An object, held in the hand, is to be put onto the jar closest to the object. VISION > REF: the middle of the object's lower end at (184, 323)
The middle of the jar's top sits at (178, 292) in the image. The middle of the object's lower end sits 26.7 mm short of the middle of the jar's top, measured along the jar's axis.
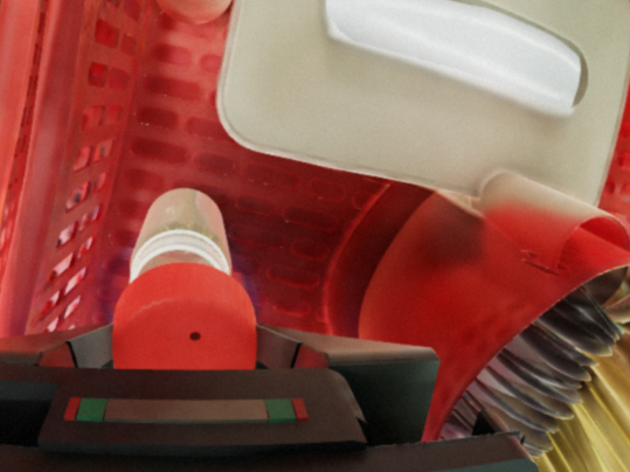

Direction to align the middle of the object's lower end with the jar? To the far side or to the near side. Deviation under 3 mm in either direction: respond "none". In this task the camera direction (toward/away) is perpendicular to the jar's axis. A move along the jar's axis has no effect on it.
none

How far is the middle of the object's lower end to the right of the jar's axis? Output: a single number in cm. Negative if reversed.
0.25

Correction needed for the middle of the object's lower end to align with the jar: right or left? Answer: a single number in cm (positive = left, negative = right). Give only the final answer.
0.25

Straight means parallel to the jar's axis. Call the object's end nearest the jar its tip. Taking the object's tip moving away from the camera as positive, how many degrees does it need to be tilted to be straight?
12°

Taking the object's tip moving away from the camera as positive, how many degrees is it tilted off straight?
-12°
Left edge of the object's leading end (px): (113, 319)
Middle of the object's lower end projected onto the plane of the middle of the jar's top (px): (186, 292)
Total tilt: 12 degrees
